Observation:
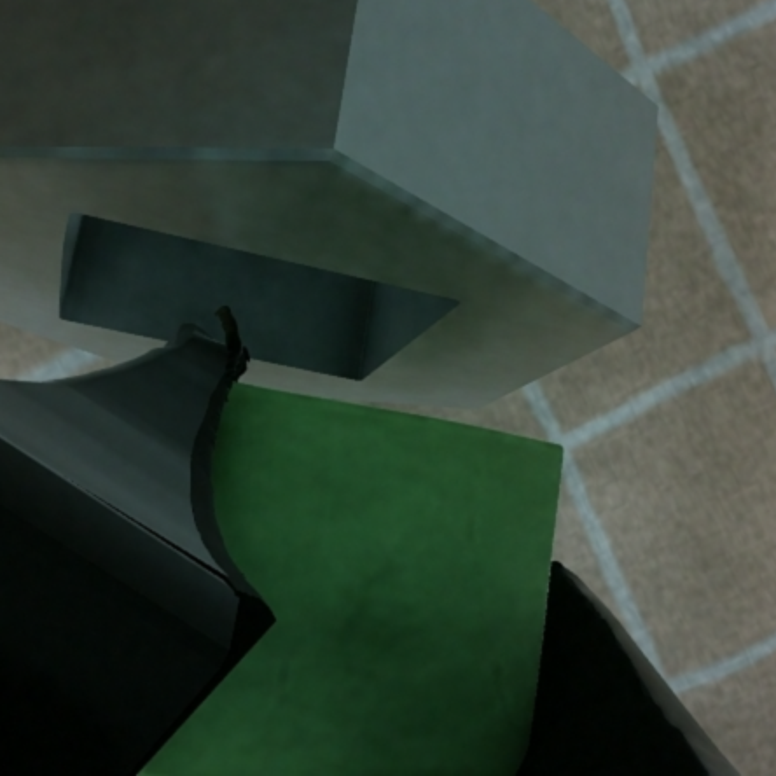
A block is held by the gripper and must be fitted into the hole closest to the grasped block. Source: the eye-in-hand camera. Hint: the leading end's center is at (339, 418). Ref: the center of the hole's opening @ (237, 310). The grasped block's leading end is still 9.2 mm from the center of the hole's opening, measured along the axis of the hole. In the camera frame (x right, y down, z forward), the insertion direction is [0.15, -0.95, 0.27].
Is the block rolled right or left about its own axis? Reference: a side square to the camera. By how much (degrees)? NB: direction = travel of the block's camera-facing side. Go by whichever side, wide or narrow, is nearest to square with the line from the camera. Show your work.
Across its leading end, its midline runs from (174, 386) to (491, 448)
Square to the camera, that would run from (174, 393) to (505, 444)
So it's rolled about 16° right
Answer: 16° right
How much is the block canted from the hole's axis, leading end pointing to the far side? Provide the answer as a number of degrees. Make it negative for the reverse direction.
-5
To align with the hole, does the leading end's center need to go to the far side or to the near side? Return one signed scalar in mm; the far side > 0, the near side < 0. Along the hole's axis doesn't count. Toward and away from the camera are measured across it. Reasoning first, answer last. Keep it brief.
Leading end at (339, 418), hole at (237, 310)
Gap along the axis ≈ 9.2 mm
Pushed straight in, it lands at (351, 334)
Its miss has a component of 5.2 px to the far side
Scale that way ≈ 2.77 px/mm
Offset = 5.2 / 2.77 = 1.9 mm
Answer: -1.9
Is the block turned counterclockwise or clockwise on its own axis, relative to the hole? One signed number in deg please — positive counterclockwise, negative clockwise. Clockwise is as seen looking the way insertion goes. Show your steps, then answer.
Across its leading end, its midline runs from (174, 386) to (491, 448)
Matched to the hole, that would run from (173, 388) to (495, 447)
So it's rolled about 3° clockwise
Answer: -3
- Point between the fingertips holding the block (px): (344, 512)
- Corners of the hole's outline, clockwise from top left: (63, 209), (464, 301), (360, 381), (58, 318)
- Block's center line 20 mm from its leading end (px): (309, 614)
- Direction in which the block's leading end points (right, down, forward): [0.15, -0.97, 0.19]
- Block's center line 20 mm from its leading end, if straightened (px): (309, 614)
